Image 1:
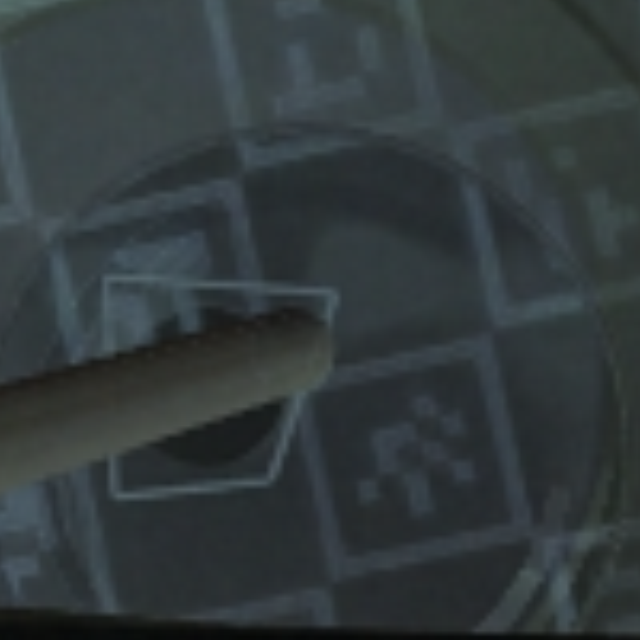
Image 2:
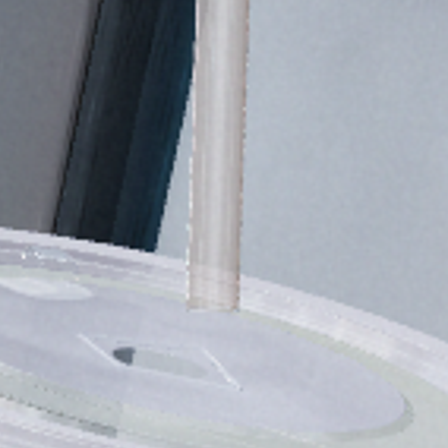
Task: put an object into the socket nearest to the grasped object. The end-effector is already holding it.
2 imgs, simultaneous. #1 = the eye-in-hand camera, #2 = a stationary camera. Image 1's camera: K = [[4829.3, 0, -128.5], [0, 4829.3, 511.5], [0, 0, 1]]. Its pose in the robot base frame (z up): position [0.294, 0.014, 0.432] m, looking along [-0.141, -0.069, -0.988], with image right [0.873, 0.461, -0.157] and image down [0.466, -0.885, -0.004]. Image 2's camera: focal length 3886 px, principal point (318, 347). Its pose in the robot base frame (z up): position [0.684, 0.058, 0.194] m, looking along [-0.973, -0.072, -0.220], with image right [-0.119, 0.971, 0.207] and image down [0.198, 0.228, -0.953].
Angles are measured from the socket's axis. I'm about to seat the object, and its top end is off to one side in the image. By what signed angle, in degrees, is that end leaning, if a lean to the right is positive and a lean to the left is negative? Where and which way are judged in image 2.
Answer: -10°

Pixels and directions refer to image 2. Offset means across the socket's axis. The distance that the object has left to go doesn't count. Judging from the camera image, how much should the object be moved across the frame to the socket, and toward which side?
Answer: 3.1 mm toward the left

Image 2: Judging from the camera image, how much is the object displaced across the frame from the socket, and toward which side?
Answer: 3.1 mm toward the right

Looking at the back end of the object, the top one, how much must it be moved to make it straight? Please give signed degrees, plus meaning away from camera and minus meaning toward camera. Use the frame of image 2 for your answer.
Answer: -7°

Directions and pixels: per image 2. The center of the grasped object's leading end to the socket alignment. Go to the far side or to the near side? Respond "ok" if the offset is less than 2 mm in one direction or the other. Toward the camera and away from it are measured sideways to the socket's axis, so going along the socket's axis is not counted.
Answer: Far side

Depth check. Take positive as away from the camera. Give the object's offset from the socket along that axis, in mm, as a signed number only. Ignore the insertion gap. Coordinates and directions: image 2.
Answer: -5.8
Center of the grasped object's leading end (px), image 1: (292, 349)
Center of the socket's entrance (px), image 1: (207, 364)
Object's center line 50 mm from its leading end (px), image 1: (81, 413)
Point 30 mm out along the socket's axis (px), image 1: (165, 348)
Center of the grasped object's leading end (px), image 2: (212, 311)
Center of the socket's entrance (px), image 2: (173, 359)
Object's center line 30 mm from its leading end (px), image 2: (221, 38)
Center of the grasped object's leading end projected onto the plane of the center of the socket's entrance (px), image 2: (198, 376)
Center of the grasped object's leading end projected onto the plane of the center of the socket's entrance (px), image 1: (299, 353)
